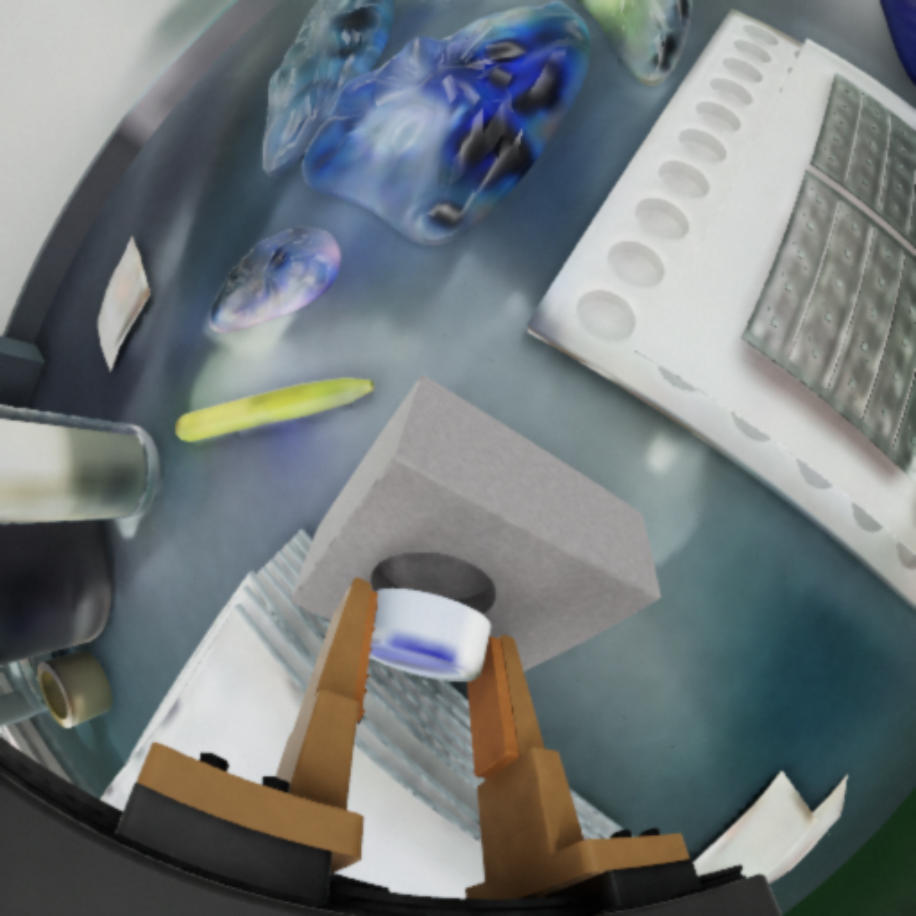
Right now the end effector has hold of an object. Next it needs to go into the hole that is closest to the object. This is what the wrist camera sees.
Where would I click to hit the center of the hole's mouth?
(432, 591)
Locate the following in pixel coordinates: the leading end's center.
(429, 614)
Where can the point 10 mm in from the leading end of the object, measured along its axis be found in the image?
(419, 651)
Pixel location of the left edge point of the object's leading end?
(370, 598)
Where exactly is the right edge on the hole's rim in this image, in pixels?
(495, 601)
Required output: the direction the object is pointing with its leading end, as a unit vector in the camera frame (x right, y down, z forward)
[0.22, -0.77, 0.60]
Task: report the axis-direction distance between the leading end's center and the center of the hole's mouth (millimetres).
7
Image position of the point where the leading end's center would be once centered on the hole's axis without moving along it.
(429, 614)
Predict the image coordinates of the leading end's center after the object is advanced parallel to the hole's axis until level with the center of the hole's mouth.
(433, 592)
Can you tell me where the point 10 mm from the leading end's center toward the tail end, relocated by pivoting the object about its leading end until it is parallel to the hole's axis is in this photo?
(424, 649)
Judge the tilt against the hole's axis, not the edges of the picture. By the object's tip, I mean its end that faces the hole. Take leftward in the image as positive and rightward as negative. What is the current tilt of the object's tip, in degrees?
-5.3°
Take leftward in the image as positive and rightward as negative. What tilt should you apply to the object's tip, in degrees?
5.3°
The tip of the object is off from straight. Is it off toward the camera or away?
toward
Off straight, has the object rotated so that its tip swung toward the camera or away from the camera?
Toward the camera
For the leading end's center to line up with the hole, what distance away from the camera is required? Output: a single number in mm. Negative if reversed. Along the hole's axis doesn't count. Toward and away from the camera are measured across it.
0
